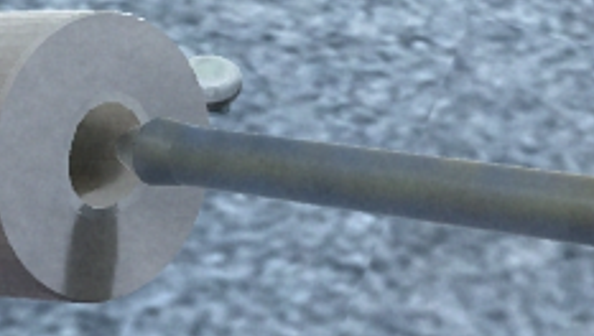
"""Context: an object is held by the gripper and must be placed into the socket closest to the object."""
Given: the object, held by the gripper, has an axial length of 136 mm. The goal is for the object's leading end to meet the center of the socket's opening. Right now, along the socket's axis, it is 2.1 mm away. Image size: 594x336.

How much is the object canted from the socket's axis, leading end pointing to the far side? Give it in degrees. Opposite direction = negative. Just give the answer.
0.6

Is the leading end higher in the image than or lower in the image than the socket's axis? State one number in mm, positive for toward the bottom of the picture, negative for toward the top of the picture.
-0.6

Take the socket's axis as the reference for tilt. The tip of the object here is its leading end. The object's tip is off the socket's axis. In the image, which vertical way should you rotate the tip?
Down

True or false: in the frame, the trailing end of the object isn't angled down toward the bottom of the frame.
False
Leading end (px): (126, 147)
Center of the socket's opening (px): (107, 155)
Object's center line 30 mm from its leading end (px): (486, 188)
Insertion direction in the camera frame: [-0.84, 0.07, 0.54]
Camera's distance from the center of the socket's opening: 15.6 cm
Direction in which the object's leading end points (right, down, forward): [-0.83, 0.01, 0.56]
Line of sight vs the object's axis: 42.3°
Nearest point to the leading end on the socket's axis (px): (130, 156)
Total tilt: 3.5°
